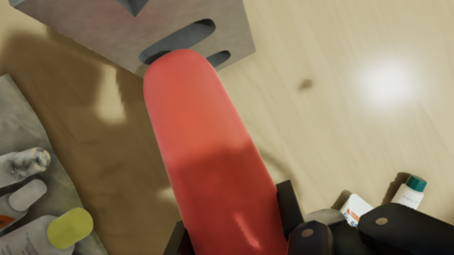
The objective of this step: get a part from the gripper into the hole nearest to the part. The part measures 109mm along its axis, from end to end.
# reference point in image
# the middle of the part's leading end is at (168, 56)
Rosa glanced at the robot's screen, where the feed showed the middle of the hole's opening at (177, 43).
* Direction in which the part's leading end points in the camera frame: [-0.39, -0.90, 0.19]

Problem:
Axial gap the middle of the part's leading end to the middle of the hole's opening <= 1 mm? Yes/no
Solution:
No
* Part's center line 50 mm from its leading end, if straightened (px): (212, 156)
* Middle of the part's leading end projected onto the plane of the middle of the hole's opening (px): (161, 42)

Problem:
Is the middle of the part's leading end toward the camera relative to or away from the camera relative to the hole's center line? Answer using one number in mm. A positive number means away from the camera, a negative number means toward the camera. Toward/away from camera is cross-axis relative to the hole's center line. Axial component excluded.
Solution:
-7

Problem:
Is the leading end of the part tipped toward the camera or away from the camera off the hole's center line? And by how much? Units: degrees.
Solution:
0°
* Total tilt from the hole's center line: 1°
